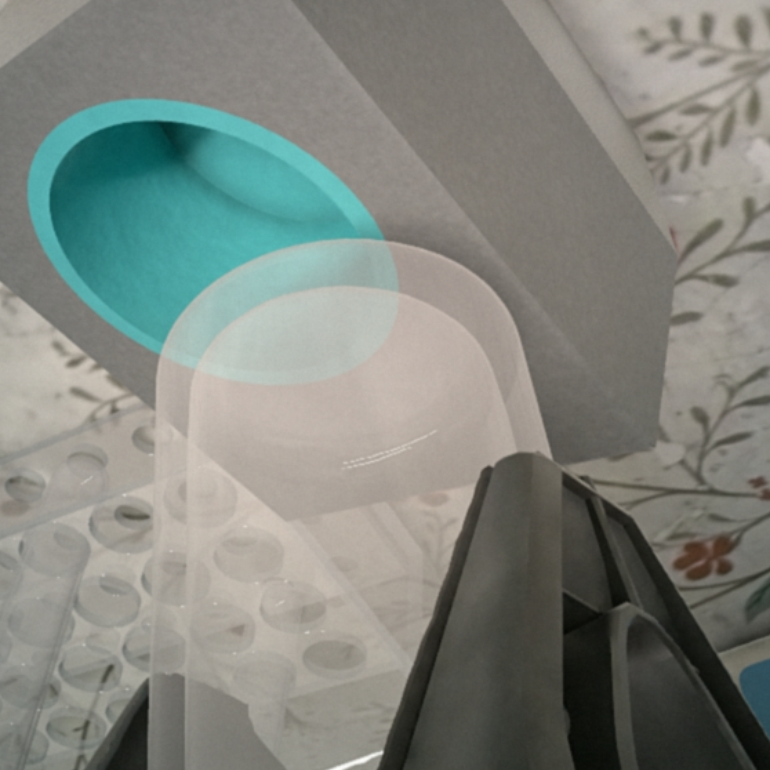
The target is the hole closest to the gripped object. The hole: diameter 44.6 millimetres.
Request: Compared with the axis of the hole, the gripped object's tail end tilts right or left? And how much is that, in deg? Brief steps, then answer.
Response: Leading end at [337, 351]
30 mm back along its center line: [364, 573]
If it were straight, that would be at [258, 568]
The difference has a component of 96.2 px right
At about 9.64 px/mm, that's 96.2 / 9.64 = 10.0 mm
Its tail end leans asin(10.0 / 30) = 19° that way, so its leading end points left
Final answer: Right, 19°

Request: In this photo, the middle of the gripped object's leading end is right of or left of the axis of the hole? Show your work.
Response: Leading end at [337, 351], hole at [210, 260]
Gap along the axis ≈ 11.1 mm
Pushed straight in, it lands at [361, 286]
Its miss has a component of 149.1 px right
Scale that way ≈ 7.8 px/mm
Offset = 149.1 / 7.8 = 19.1 mm
Final answer: Right

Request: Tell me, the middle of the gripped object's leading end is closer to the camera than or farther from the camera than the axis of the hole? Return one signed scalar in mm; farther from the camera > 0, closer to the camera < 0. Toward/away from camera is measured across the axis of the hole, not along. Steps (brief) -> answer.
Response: Leading end at [337, 351], hole at [210, 260]
Gap along the axis ≈ 11.1 mm
Pushed straight in, it lands at [361, 286]
Its miss has a component of 36.1 px closer to the camera
Scale that way ≈ 5.02 px/mm
Offset = 36.1 / 5.02 = 7.2 mm
Final answer: -7.2

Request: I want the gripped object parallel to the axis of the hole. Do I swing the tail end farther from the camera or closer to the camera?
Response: Farther

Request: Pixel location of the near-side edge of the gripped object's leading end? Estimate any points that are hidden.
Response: [390, 231]

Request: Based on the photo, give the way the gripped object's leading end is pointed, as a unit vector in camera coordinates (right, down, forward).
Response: [-0.10, -0.76, 0.64]
